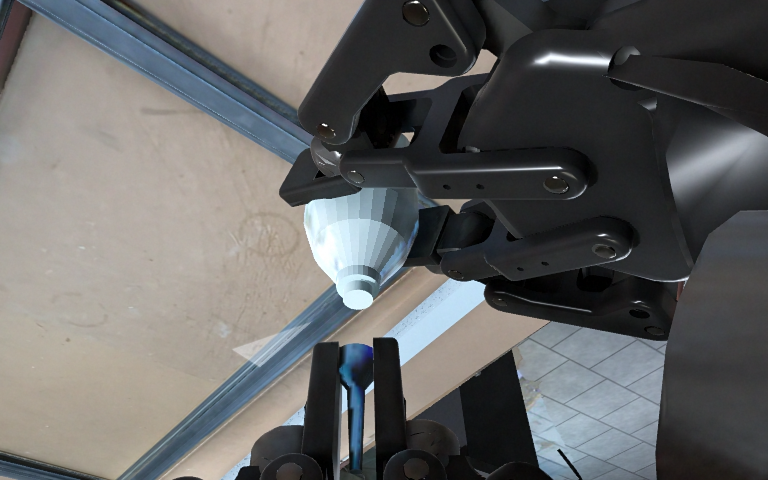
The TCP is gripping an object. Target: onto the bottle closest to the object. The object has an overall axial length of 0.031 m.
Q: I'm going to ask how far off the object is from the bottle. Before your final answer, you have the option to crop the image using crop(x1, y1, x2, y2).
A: crop(230, 200, 510, 480)
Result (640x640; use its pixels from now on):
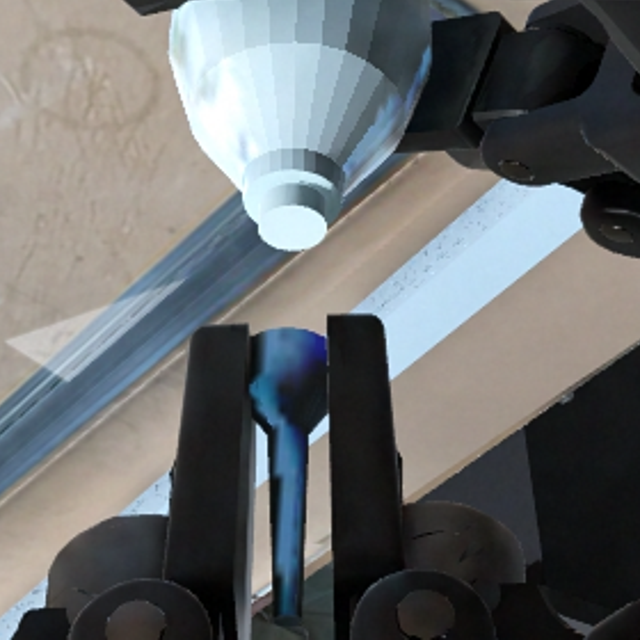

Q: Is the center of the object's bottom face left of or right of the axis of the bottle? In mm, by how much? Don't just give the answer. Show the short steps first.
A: Leading end at (288,359), bottle at (292,228)
Gap along the axis ≈ 19.0 mm
Pushed straight on, it lands at (290,238)
Its miss has a component of 2.0 px left
Scale that way ≈ 7.67 px/mm
Offset = 2.0 / 7.67 = 0.3 mm
Answer: Left, 0.3 mm

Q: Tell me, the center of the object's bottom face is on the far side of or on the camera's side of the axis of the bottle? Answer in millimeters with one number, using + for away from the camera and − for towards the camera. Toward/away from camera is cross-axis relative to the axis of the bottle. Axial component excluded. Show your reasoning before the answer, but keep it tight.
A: Leading end at (288,359), bottle at (292,228)
Gap along the axis ≈ 19.0 mm
Pushed straight on, it lands at (290,238)
Its miss has a component of 9.8 px away from the camera
Scale that way ≈ 5.02 px/mm
Offset = 9.8 / 5.02 = 2.0 mm
Answer: 2.0
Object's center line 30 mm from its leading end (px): (283,605)
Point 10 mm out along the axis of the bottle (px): (291,289)
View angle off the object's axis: 56°
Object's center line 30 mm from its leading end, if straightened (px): (284,603)
